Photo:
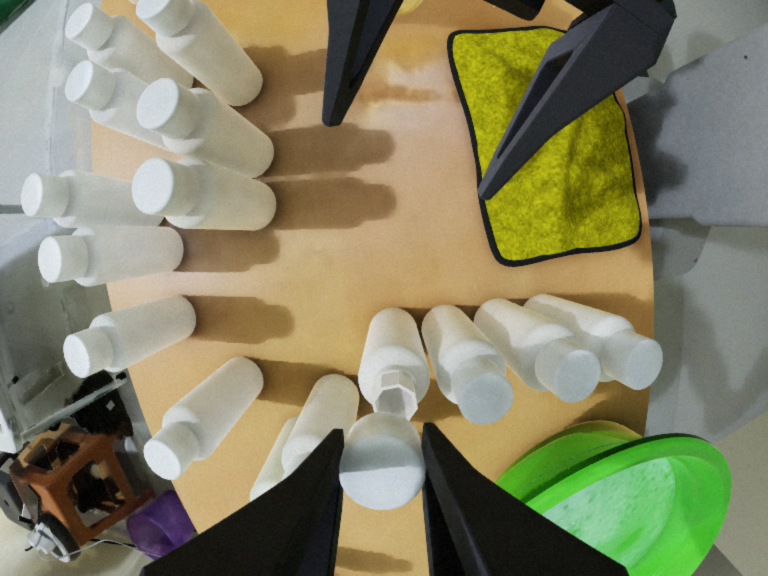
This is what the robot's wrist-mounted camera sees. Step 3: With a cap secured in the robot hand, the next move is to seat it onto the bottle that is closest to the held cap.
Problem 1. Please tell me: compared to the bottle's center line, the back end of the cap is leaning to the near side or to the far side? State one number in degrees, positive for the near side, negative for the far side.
10.2
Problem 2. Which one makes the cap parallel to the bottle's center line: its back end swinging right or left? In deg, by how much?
0.2° left
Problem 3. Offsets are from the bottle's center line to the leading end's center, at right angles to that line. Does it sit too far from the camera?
No.
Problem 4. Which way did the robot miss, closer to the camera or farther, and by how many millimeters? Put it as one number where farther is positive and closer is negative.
-1.7 mm
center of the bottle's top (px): [394, 405]
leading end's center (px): [383, 445]
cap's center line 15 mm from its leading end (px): [382, 464]
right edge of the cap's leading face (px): [420, 445]
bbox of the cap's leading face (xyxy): [345, 411, 420, 478]
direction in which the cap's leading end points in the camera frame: [0.01, 0.04, 1.00]
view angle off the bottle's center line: 26.2°
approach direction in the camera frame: [0.02, -0.14, 0.99]
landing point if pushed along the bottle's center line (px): [384, 401]
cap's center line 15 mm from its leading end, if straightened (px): [382, 471]
